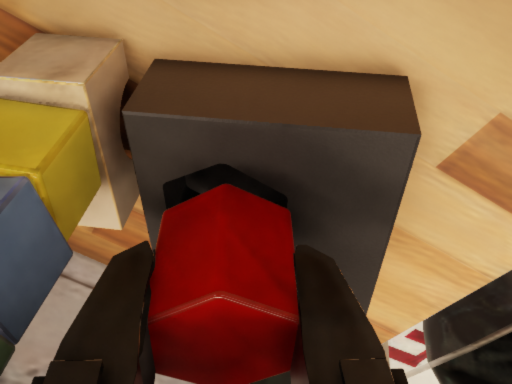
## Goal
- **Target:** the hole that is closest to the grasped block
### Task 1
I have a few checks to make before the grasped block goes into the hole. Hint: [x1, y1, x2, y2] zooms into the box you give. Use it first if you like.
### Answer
[70, 84, 370, 384]
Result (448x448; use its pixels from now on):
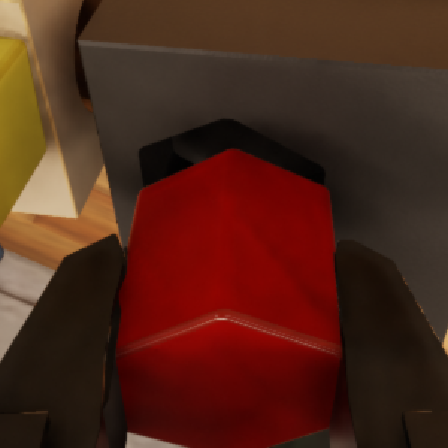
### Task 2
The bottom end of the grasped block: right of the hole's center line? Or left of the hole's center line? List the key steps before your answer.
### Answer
Leading end at (235, 225), hole at (232, 196)
Gap along the axis ≈ 9.0 mm
Pushed straight in, it lands at (242, 195)
Its miss has a component of 10.0 px right
Scale that way ≈ 4.59 px/mm
Offset = 10.0 / 4.59 = 2.2 mm
Answer: Right
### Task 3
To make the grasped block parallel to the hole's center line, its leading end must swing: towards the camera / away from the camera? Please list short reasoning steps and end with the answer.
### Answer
If it were straight, the grasped block would be seen about 49° from end-on
It's seen about 45° from end-on
Its tail end leans 49 - 45 = 4° towards the camera, so its leading end points away from the camera
Answer: Towards
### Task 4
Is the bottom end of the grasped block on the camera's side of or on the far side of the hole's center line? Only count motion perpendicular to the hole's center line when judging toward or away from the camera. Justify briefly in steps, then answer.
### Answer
Leading end at (235, 225), hole at (232, 196)
Gap along the axis ≈ 9.0 mm
Pushed straight in, it lands at (242, 195)
Its miss has a component of 3.7 px towards the camera
Scale that way ≈ 3.17 px/mm
Offset = 3.7 / 3.17 = 1.2 mm
Answer: Camera's side
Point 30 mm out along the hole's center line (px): (204, 309)
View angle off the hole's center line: 46°
